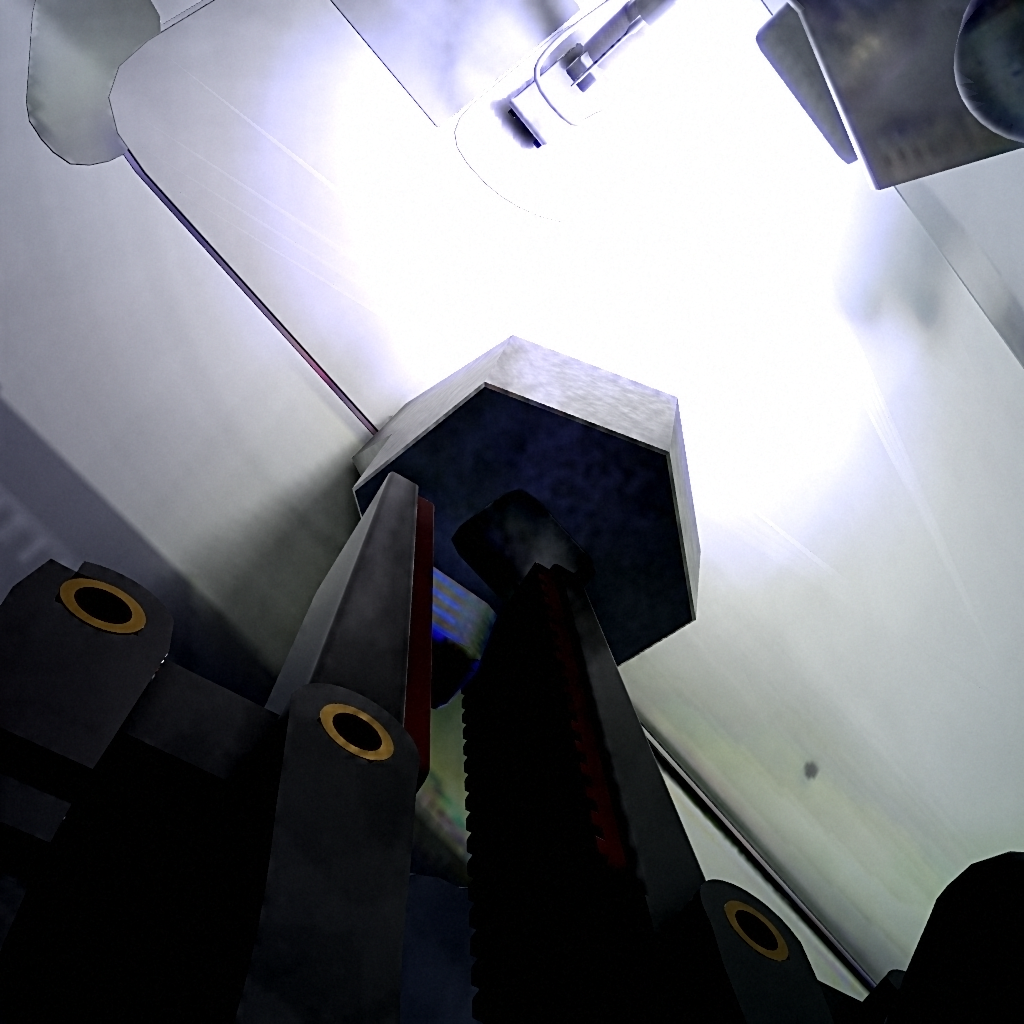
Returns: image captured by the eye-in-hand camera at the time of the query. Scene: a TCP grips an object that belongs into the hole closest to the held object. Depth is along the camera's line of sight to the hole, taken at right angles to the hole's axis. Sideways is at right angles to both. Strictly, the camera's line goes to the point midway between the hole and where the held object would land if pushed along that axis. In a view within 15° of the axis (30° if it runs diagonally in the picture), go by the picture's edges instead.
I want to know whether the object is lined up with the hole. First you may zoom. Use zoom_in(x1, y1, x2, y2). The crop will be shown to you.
zoom_in(190, 260, 680, 750)
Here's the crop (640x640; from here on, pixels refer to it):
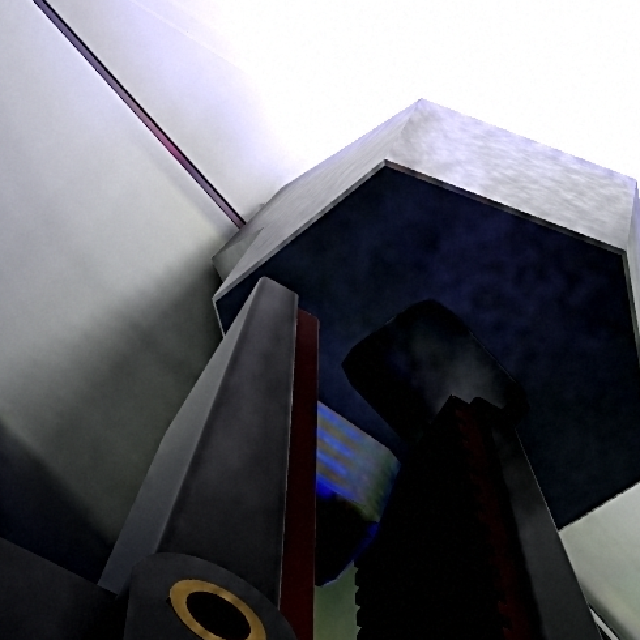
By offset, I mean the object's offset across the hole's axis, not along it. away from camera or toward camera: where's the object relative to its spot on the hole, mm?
away from camera, 3.7 mm
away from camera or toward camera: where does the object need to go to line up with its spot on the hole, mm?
toward camera, 3.7 mm
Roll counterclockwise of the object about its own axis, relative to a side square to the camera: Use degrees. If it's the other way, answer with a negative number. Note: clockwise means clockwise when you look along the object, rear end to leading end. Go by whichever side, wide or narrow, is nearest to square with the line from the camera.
-11
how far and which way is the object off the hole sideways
9.6 mm left
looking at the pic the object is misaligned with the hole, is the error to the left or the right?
to the left
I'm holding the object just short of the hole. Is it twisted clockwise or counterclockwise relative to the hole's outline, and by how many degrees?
Counterclockwise, 14 degrees.
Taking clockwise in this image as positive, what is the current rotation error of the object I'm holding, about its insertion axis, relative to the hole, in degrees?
-14°
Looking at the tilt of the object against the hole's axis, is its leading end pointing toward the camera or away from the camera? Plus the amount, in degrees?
1° toward
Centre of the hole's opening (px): (435, 386)
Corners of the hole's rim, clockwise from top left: (330, 363), (431, 288), (540, 409), (438, 477)
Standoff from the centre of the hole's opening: 18.0 mm
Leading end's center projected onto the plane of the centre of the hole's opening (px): (356, 380)
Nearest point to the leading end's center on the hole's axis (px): (407, 461)
